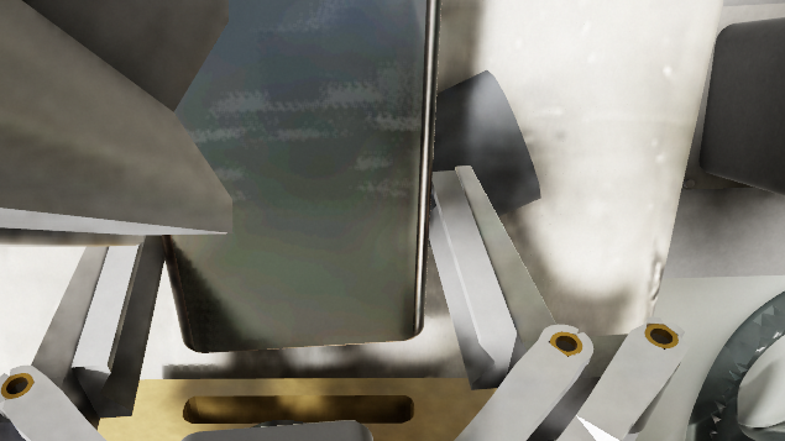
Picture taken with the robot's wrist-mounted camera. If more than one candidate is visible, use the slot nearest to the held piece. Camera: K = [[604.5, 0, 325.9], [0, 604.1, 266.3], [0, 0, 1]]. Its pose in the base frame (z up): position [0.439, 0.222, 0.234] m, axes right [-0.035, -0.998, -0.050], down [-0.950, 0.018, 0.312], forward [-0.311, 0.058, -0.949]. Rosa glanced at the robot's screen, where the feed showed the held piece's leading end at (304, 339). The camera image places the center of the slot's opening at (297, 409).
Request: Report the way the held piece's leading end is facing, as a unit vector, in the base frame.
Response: [-0.97, 0.00, -0.25]

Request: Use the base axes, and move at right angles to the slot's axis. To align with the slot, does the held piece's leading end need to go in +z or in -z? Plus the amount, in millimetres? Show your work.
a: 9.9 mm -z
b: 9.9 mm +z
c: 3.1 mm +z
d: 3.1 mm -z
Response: Move right ≈ -4.5 mm, along [0.03, -0.99, -0.13]
Move away from the camera ≈ -2.6 mm, along [0.23, 0.14, -0.96]
z: -4.5 × -0.13 + -2.6 × -0.96 = 3.1 mm
=> c

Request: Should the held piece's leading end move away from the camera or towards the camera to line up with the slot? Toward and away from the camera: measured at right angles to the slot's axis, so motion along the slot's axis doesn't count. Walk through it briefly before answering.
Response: Leading end at (304, 339), slot at (297, 409)
Gap along the axis ≈ 28.4 mm
Pushed straight in, it lands at (309, 402)
Its miss has a component of 5.3 px away from the camera
Scale that way ≈ 2.03 px/mm
Offset = 5.3 / 2.03 = 2.6 mm
=> towards

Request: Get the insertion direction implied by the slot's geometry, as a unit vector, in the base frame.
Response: [-0.97, 0.00, -0.23]

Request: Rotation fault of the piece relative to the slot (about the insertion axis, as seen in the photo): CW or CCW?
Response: CCW

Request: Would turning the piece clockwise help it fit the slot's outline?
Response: Yes.

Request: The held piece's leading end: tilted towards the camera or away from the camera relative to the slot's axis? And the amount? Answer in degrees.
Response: away, 1 degree

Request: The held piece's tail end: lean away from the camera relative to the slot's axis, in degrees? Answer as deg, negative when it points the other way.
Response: -1

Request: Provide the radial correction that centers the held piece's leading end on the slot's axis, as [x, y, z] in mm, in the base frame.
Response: [-0.7, 4.1, 3.1]
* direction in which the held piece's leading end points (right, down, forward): [0.04, 0.84, 0.53]
